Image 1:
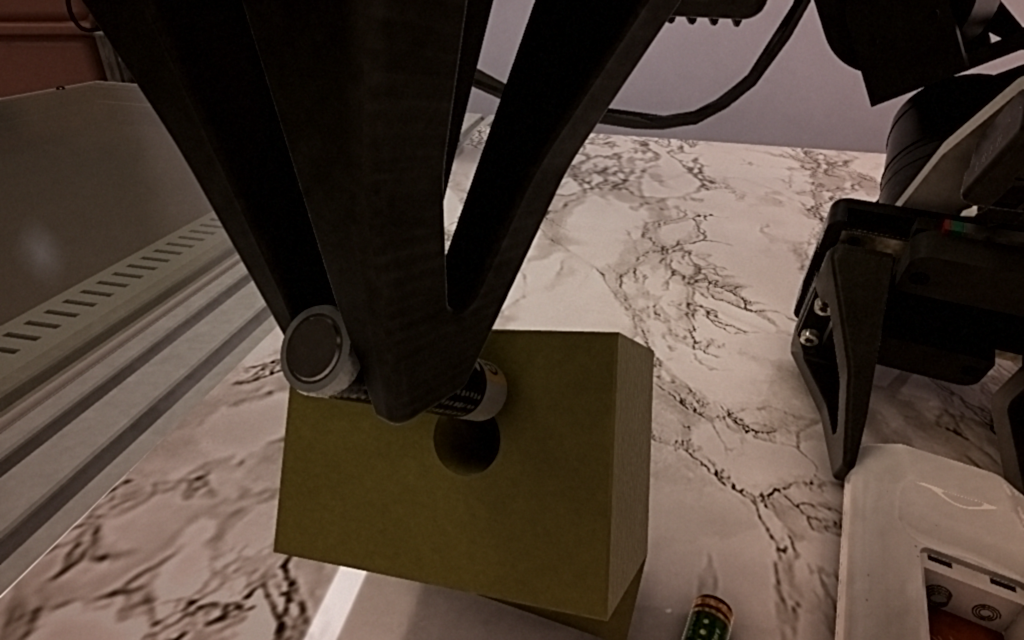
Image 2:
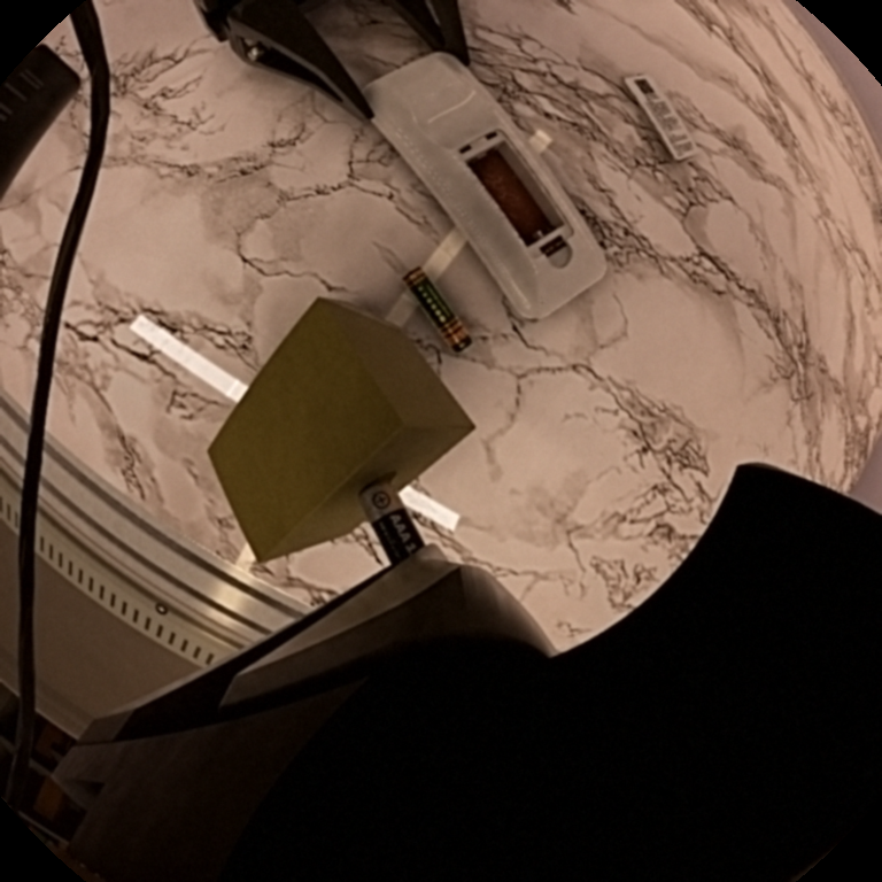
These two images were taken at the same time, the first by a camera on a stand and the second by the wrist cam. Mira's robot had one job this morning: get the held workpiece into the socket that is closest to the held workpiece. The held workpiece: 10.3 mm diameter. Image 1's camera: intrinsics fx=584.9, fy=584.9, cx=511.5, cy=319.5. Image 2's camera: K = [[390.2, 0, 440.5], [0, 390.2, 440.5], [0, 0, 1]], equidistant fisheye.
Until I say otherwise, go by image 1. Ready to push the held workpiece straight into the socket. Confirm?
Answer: No. Swing the held workpiece's back end 6° down in the image and 2° closer to the camera, pivoting on its leading end. Move the held workpiece 7.9 mm down in the image and 5.0 mm farther from the camera. Then slide it straight in.
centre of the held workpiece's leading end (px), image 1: [483, 391]
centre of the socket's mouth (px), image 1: [465, 438]
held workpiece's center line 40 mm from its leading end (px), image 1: [327, 351]
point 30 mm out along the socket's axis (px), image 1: [367, 453]
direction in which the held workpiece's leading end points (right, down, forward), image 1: [0.40, 0.22, 0.89]
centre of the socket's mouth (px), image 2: [377, 484]
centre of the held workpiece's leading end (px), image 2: [373, 487]
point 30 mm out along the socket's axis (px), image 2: [435, 572]
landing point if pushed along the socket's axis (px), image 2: [369, 479]
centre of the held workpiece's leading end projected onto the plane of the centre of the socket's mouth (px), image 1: [488, 391]
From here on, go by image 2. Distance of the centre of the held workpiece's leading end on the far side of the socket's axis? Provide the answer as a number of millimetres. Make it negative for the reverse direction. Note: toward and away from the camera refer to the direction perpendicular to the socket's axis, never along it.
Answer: -9.3
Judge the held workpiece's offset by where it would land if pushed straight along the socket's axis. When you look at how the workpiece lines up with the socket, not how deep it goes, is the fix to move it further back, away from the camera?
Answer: Yes
